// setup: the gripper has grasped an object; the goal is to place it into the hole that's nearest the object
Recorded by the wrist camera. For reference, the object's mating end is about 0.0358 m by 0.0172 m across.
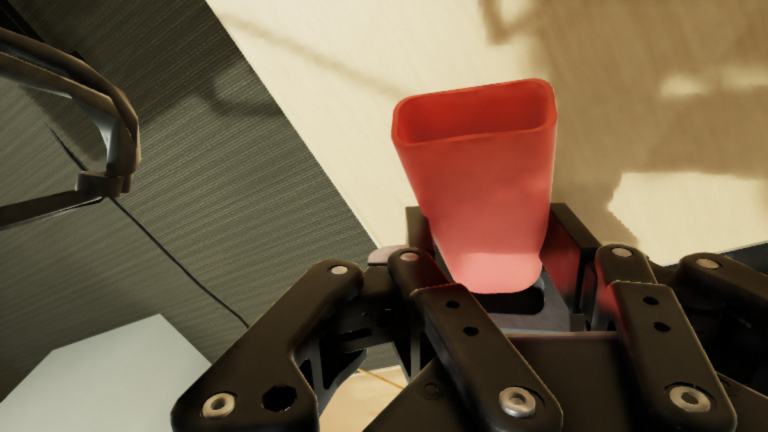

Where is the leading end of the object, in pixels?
(497, 278)

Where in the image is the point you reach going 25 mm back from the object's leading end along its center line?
(492, 252)

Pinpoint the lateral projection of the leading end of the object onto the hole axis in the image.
(497, 290)

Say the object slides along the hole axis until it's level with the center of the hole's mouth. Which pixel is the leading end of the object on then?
(497, 280)

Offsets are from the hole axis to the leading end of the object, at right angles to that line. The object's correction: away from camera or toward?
Toward the camera.

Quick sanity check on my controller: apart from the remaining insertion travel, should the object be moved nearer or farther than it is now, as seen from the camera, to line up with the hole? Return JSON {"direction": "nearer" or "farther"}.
{"direction": "nearer"}

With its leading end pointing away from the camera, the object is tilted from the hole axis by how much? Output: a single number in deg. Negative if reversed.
1

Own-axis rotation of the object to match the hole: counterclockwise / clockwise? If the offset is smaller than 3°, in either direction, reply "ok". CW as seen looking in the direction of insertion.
Clockwise

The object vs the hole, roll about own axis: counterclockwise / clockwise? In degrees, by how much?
5° counterclockwise

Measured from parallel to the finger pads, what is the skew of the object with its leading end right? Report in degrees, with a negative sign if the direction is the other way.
13

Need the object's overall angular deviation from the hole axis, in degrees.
1
